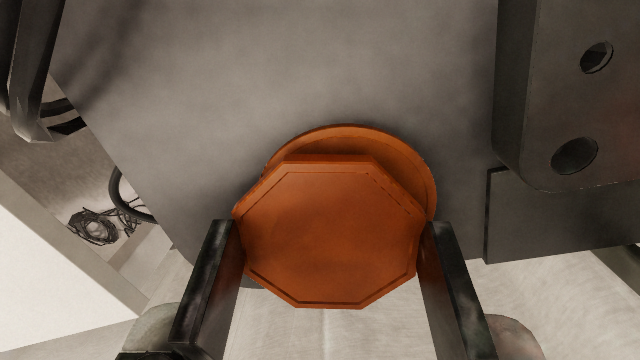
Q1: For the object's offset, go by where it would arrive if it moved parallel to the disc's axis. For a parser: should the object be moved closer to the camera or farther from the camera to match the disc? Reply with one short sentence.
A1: It should be moved closer to the camera.
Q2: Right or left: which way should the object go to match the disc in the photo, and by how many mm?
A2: Right, 6 mm
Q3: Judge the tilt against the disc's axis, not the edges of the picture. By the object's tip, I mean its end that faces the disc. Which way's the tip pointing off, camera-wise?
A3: Away from the camera.
